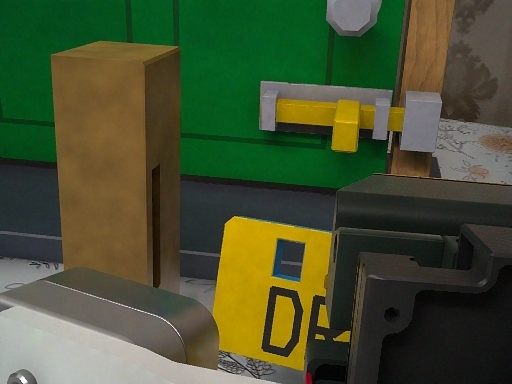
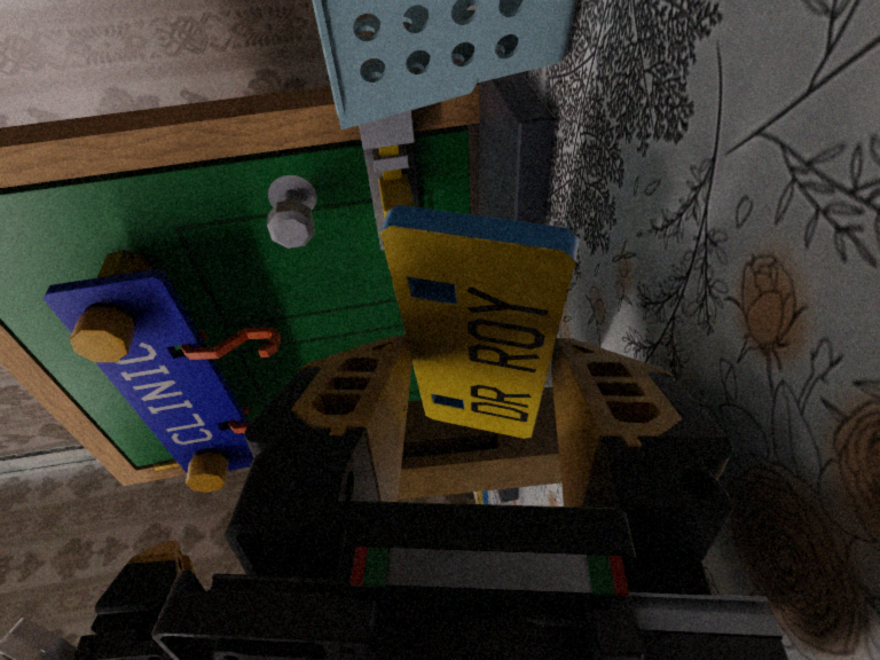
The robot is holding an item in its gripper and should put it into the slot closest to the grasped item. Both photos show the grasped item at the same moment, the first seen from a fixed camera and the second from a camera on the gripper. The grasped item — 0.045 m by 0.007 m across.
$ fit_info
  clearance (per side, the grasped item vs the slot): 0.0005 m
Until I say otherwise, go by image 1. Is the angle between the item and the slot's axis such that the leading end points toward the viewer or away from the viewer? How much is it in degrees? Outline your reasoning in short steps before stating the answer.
If it were straight, the item would be seen about 78° from end-on
It's seen about 67° from end-on
Its rear end leans 78 - 67 = 11° toward the viewer, so its leading end points away from the viewer
Final answer: 11° away
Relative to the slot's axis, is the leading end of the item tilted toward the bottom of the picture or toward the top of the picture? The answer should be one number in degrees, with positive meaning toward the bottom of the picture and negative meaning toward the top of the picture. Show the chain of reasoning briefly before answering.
Leading end at (220,280)
30 mm back along its center line: (304,297)
If it were straight, that would be at (308,291)
The difference has a component of 5.7 px toward the bottom of the picture
At about 3.07 px/mm, that's 5.7 / 3.07 = 1.9 mm
Its rear end leans asin(1.9 / 30) = 4° that way, so its leading end points toward the top of the picture
Final answer: -4
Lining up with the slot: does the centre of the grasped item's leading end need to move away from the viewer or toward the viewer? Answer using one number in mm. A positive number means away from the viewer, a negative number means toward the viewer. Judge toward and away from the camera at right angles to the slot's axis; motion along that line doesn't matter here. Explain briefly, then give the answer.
Image 1: leading end at (220,280), slot at (156,230)
Image 2: leading end at (479,421), slot at (448,446)
Let g be the gap along the axis, d the offset away from image 1's camera, and s the offset downward in image 1
s ≈ 14.0 mm
In image 1 it looks 23.7 mm out along the axis: 0.95 g + 0.31 d - 0.01 s = 23.7
In image 2 it looks 9.1 mm out along the axis: 0.49 g + 0.79 d - 0.37 s = 9.1
Solving: g = 24.1 mm, d = 3.1 mm
Final answer: -3.1
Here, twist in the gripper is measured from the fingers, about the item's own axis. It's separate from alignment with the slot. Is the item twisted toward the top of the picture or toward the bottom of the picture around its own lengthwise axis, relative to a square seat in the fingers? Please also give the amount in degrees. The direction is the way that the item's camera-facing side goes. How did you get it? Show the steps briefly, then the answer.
Across its leading end, its midline runs from (212,340) to (229,219)
Square in the fingers, that would run from (217,337) to (224,220)
So it's rolled about 11° toward the top of the picture
Final answer: 11° up
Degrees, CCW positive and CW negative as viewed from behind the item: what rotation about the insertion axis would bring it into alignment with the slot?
19°
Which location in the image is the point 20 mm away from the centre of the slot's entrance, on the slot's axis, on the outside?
(212,237)
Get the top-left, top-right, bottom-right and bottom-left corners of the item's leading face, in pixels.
(225,219), (233,219), (216,338), (207,342)
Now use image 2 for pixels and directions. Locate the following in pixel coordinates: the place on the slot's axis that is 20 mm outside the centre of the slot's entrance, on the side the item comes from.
(446,422)
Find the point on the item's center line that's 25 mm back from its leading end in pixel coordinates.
(479,398)
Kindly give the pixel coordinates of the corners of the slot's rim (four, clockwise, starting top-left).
(398,443), (496,433), (498,448), (398,458)
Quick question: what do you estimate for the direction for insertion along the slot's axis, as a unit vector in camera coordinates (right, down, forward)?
[0.05, 0.66, 0.75]
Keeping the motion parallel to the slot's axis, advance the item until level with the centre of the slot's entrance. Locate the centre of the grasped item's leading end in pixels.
(479,449)
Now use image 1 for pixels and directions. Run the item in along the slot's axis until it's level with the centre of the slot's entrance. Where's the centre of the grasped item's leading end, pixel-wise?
(153,271)
